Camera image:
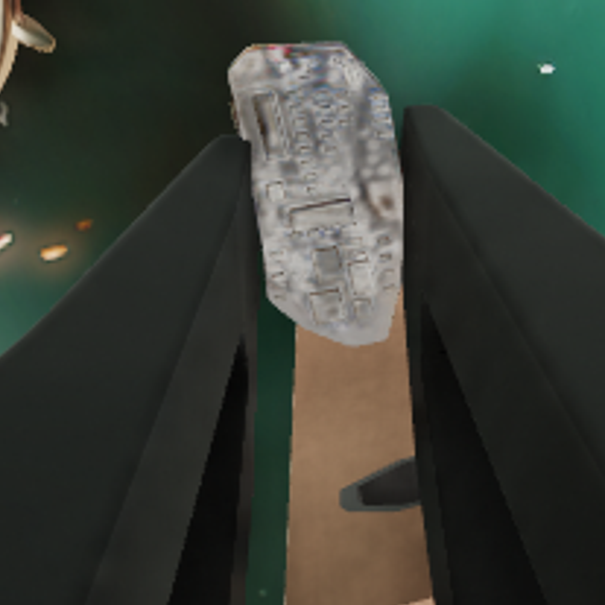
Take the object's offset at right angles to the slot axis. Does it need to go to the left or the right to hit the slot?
right
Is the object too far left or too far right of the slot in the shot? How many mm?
Left, 2.3 mm
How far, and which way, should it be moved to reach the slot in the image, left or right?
2.3 mm right
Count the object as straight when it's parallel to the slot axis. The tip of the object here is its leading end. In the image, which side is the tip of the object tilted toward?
Left
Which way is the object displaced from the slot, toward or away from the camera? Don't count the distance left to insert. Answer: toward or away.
away
